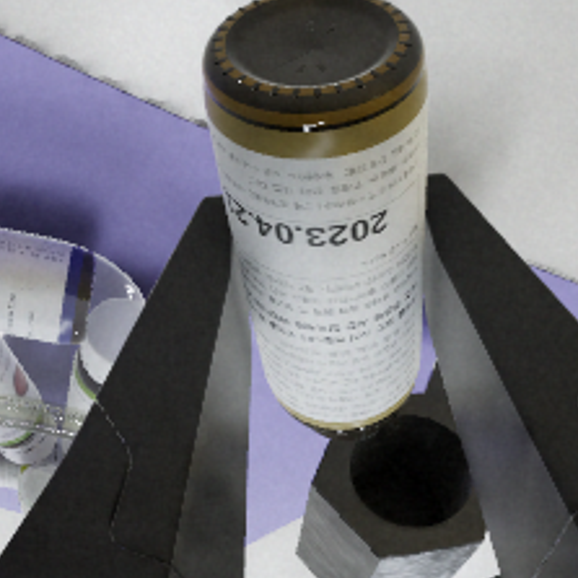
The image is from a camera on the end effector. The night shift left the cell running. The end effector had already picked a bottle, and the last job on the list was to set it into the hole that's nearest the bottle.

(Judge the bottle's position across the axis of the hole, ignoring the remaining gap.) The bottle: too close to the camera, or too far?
Too close

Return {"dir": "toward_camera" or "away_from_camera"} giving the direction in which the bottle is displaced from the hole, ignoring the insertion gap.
{"dir": "toward_camera"}

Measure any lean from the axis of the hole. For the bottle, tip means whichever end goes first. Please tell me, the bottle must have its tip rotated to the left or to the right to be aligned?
To the left.

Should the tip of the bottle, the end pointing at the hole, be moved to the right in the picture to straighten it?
No

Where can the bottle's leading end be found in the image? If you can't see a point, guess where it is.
(346, 398)

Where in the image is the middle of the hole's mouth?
(412, 469)

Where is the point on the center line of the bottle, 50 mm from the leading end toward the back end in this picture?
(323, 178)

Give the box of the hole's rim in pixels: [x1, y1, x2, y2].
[349, 415, 474, 527]

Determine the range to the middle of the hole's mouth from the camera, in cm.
16.3 cm

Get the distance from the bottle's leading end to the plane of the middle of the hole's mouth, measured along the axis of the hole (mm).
32.5 mm

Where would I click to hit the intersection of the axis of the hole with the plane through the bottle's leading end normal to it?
(448, 394)

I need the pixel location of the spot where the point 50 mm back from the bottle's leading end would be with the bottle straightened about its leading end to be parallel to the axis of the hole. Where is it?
(397, 191)

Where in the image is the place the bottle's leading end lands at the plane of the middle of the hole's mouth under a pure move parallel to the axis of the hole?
(326, 473)

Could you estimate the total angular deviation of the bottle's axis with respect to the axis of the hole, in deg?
10.1 degrees

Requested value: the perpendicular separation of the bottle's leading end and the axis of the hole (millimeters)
17.4 mm
